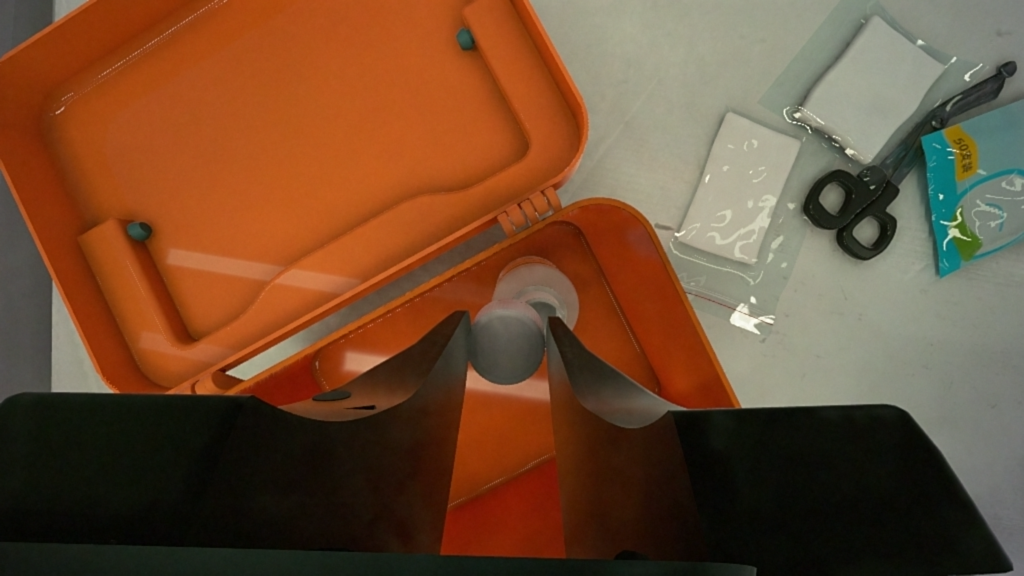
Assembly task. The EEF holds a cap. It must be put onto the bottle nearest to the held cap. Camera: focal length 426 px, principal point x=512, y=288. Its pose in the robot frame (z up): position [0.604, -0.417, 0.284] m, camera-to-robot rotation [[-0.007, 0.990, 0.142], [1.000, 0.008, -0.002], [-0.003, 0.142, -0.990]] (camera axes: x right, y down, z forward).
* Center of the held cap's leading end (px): x=507, y=334
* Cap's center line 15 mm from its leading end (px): x=506, y=344
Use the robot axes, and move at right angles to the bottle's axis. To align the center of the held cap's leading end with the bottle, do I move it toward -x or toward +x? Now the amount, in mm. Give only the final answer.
0 mm
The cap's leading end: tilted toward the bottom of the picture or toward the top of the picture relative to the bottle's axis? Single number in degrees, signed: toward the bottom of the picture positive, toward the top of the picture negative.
0.4
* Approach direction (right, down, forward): [0.00, -0.14, 0.99]
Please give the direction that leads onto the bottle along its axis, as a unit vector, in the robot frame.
[0.00, 0.00, -1.00]
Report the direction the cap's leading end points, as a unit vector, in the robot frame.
[0.01, 0.03, -1.00]
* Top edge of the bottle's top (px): x=539, y=297
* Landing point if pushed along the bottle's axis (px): x=508, y=323
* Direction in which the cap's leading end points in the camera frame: [0.03, -0.13, 0.99]
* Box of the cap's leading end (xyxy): [471, 298, 544, 369]
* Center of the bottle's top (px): x=539, y=323
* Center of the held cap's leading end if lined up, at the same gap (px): x=542, y=334
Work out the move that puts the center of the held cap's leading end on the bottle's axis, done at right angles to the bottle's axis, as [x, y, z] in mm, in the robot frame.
[0.2, 13.4, 0.0]
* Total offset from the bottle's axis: 13 mm
